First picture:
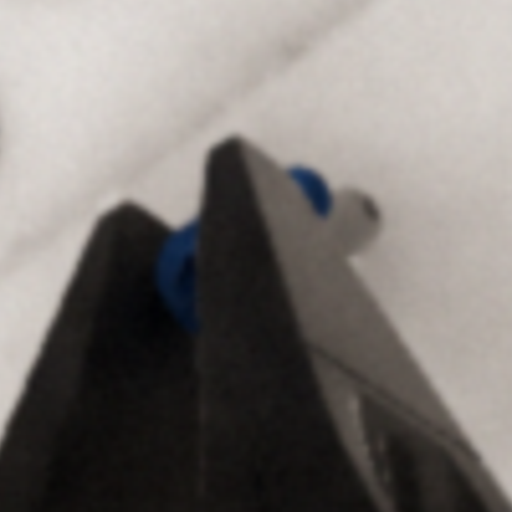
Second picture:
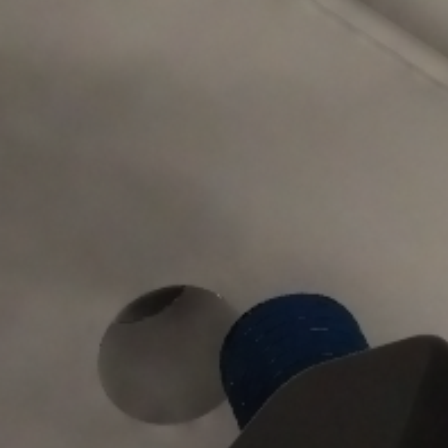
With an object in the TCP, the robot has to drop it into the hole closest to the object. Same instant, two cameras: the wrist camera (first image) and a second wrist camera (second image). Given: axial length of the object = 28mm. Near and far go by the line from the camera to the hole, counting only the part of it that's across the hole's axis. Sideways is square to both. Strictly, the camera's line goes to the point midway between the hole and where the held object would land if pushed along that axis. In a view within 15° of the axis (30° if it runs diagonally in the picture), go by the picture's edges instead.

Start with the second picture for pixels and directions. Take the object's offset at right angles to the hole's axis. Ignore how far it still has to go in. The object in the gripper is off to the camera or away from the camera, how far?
To the camera, 2.1 mm.

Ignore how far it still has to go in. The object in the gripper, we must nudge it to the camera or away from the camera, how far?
Away from the camera, 2.1 mm.
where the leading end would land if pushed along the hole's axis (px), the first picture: (329, 177)
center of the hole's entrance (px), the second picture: (174, 356)
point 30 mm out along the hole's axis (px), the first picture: (249, 301)
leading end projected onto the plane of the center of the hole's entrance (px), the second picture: (248, 282)
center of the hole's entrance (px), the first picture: (349, 220)
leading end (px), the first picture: (302, 196)
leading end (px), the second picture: (289, 351)

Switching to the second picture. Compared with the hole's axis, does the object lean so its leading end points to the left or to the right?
right

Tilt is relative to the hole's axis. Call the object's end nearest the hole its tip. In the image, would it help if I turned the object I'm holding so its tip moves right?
No
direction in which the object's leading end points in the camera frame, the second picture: [-0.23, -0.41, 0.88]

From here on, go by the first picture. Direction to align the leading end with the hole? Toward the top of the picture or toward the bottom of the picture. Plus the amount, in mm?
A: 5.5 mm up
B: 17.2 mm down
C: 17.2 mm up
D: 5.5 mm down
D

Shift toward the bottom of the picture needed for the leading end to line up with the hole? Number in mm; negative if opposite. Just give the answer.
+5.5
